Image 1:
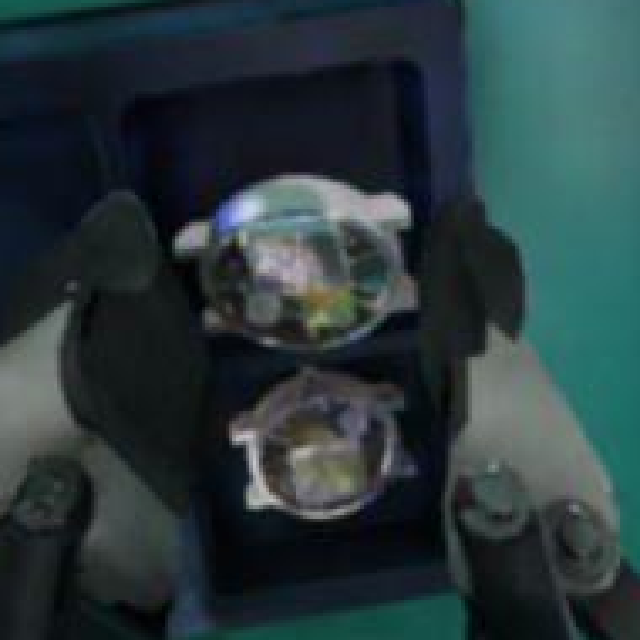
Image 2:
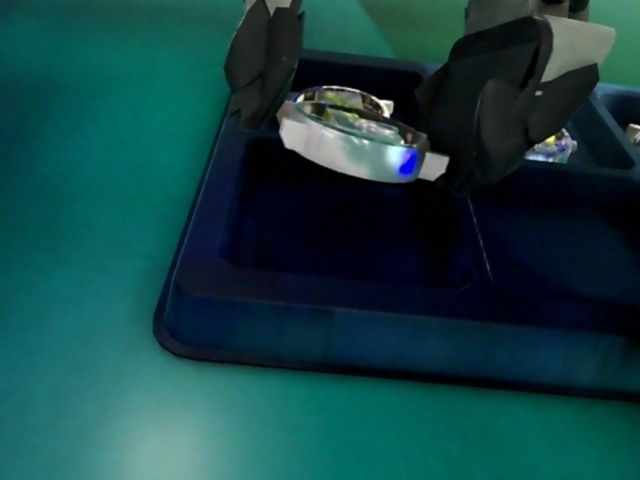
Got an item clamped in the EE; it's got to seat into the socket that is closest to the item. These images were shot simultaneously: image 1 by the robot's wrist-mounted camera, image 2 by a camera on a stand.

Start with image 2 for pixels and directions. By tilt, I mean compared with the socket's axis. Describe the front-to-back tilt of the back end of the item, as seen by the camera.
Leaning away from the camera

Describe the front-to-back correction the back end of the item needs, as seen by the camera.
Leaning toward the camera

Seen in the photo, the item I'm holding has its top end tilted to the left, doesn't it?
No

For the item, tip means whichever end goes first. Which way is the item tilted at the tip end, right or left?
Left

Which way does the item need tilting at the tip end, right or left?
Right

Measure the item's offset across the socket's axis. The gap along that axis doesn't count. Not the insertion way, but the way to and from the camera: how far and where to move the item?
1.4 mm farther from the camera

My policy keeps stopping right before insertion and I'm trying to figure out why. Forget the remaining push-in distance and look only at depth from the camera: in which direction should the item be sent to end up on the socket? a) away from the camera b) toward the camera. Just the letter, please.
a

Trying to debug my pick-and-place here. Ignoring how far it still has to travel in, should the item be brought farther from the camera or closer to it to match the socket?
Farther
